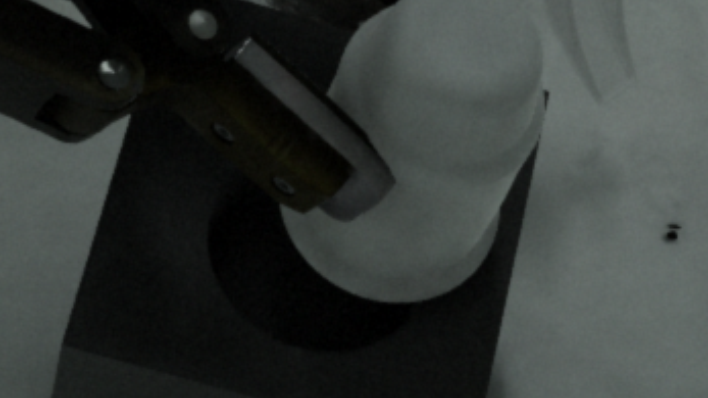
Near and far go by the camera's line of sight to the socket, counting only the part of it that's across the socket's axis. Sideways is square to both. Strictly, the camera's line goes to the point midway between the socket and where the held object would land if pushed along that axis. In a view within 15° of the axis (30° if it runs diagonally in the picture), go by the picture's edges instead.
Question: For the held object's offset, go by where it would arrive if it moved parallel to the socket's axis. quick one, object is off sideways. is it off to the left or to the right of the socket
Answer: to the right
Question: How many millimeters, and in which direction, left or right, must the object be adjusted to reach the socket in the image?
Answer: 8.7 mm, left
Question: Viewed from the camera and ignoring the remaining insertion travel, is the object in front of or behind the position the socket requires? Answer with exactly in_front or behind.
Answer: behind
